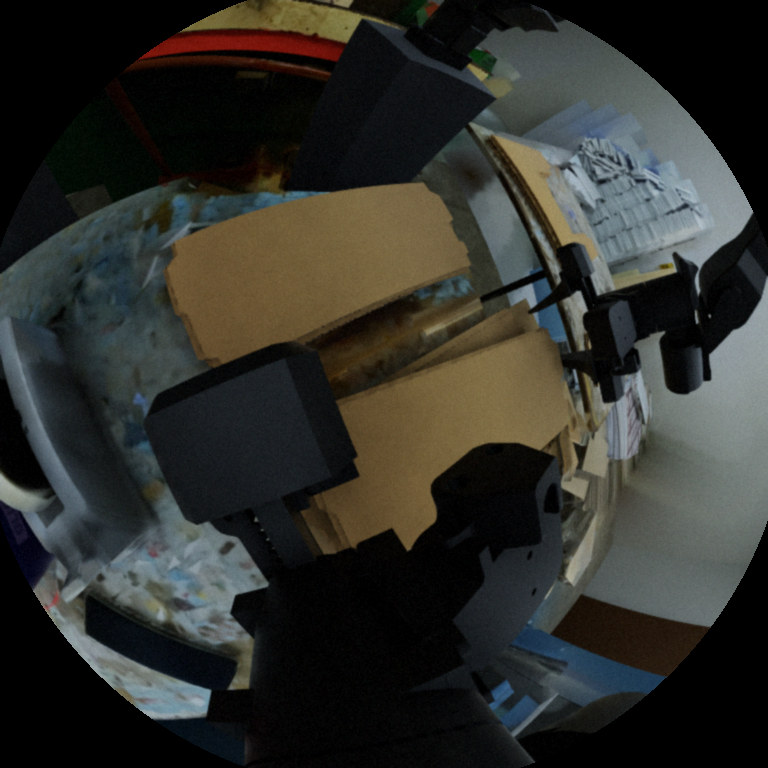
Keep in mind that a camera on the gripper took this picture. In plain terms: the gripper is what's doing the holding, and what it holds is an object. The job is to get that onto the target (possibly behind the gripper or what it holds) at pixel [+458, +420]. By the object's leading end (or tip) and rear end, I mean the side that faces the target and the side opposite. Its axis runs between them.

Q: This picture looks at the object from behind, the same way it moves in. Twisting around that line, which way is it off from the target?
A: Clockwise.
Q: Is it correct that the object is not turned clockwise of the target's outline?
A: No
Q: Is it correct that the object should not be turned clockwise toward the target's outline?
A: Yes
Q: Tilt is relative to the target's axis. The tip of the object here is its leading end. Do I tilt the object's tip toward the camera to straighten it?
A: Yes.
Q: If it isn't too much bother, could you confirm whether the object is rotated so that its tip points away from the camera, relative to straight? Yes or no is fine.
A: Yes
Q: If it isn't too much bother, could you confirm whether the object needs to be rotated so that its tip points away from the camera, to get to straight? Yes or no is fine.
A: No
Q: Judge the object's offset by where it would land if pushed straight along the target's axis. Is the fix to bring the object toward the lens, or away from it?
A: Toward the lens, 10 mm.
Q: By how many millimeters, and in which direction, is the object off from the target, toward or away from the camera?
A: 10 mm away from the camera
